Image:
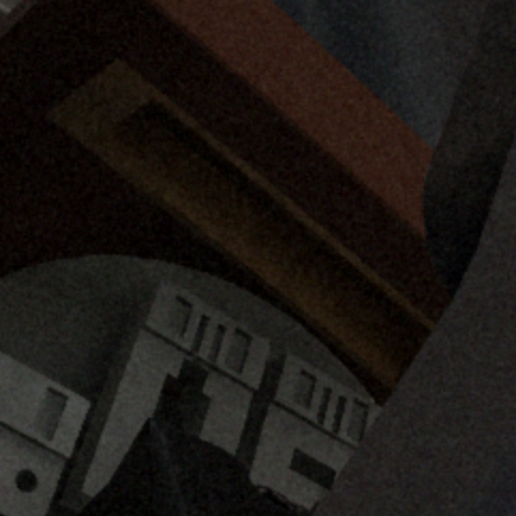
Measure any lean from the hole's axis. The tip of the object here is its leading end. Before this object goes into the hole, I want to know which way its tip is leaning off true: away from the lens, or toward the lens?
Away from the lens

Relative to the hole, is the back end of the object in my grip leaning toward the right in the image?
Yes

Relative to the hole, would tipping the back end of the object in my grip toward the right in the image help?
No

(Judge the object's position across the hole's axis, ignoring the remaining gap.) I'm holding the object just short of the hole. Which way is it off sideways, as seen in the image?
Left.

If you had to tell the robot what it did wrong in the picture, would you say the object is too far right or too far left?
I'd say it's too far left.

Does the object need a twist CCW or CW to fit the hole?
It needs a 6.9° twist CW.

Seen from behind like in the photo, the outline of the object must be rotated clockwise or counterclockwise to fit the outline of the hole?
clockwise

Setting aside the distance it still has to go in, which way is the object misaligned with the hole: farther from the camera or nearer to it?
Farther

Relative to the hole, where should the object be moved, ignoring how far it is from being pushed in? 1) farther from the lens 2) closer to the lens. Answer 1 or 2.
2
